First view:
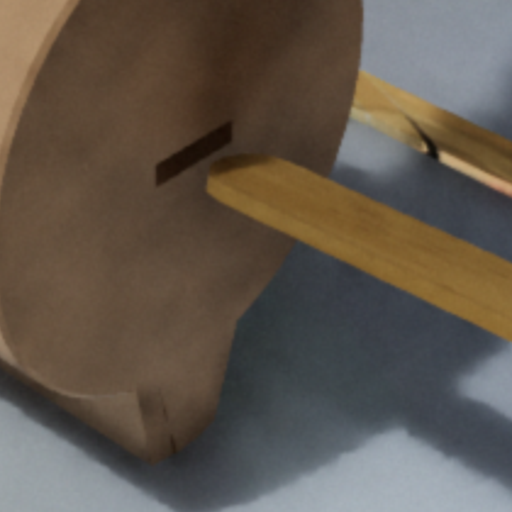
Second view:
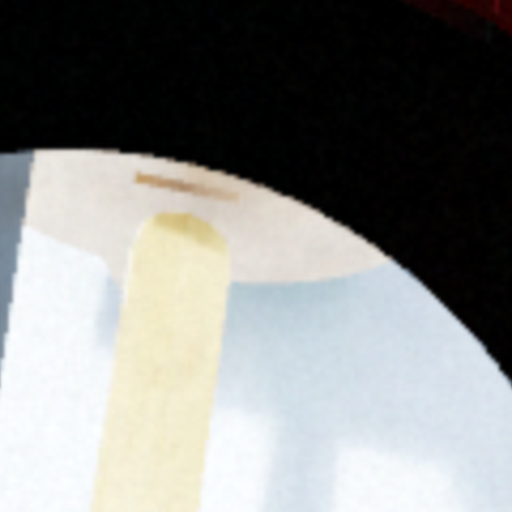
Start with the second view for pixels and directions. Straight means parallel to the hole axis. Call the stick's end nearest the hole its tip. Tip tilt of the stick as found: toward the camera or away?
As found, the tip is tilted 2° away from the camera.

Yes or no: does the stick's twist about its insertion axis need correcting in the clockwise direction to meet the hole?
No
